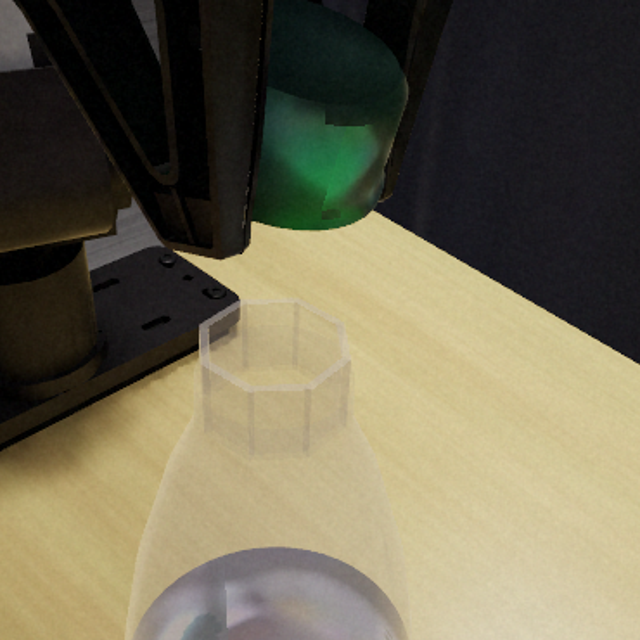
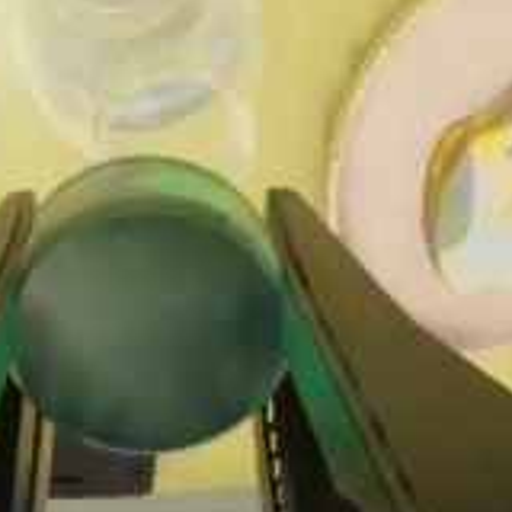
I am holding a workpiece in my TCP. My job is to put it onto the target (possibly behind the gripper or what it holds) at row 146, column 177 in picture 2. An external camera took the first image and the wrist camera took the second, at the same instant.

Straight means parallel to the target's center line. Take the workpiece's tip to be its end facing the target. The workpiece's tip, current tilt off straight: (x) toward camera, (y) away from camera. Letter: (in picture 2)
y
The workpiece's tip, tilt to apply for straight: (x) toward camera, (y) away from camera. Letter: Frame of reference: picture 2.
x
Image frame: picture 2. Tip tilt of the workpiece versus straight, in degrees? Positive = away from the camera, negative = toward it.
+12°
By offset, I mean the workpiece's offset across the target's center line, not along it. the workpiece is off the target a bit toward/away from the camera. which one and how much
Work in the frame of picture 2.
away, 5 mm
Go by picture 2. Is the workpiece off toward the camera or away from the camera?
away from the camera
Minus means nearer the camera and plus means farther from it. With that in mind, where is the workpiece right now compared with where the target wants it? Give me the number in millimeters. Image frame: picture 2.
+5 mm
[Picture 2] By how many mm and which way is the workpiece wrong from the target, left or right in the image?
8 mm left
